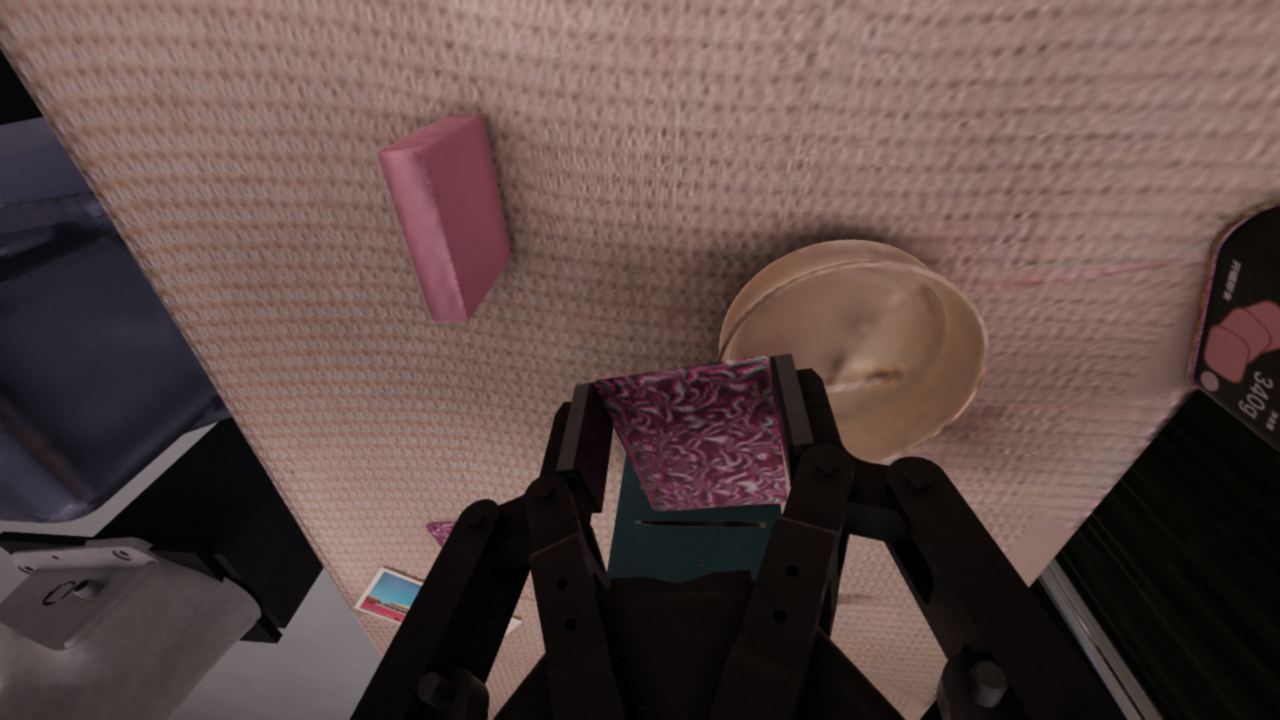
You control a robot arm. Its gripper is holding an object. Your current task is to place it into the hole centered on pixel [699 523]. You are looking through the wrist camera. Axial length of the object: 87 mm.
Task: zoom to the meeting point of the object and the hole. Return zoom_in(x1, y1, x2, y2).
zoom_in(450, 230, 840, 620)
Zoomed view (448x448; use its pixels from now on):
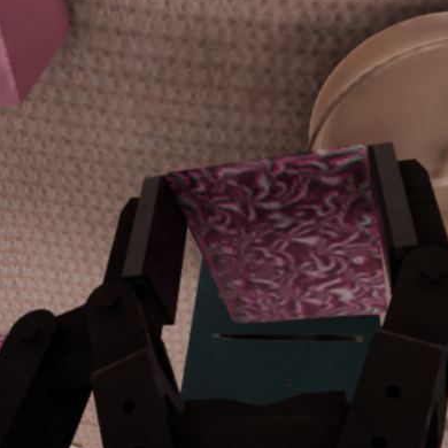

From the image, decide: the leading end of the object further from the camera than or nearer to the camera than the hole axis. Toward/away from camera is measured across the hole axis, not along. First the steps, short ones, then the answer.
Leading end at (308, 318), hole at (286, 336)
Gap along the axis ≈ 39.0 mm
Pushed straight in, it lands at (309, 379)
Its miss has a component of 42.2 px nearer to the camera
Scale that way ≈ 2.06 px/mm
Offset = 42.2 / 2.06 = 20.5 mm
Answer: Nearer

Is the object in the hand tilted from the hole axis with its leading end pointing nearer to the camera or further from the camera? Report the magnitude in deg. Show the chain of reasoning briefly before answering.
If it were straight, the object would be seen about 38° from end-on
It's seen about 29° from end-on
Its back end leans 38 - 29 = 9° nearer to the camera, so its leading end points further from the camera
Answer: Further, 9 degrees

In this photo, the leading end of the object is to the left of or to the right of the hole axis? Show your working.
Leading end at (308, 318), hole at (286, 336)
Gap along the axis ≈ 39.0 mm
Pushed straight in, it lands at (309, 379)
Its miss has a component of 21.7 px to the right
Scale that way ≈ 2.37 px/mm
Offset = 21.7 / 2.37 = 9.2 mm
Answer: Right

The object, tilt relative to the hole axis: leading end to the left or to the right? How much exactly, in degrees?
Right, 8 degrees

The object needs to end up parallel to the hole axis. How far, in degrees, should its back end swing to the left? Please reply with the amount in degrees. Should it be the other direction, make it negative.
-8
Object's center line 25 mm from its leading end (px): (298, 282)
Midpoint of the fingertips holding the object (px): (270, 189)
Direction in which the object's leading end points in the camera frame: [0.25, 0.69, 0.68]
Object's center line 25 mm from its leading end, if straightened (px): (308, 272)
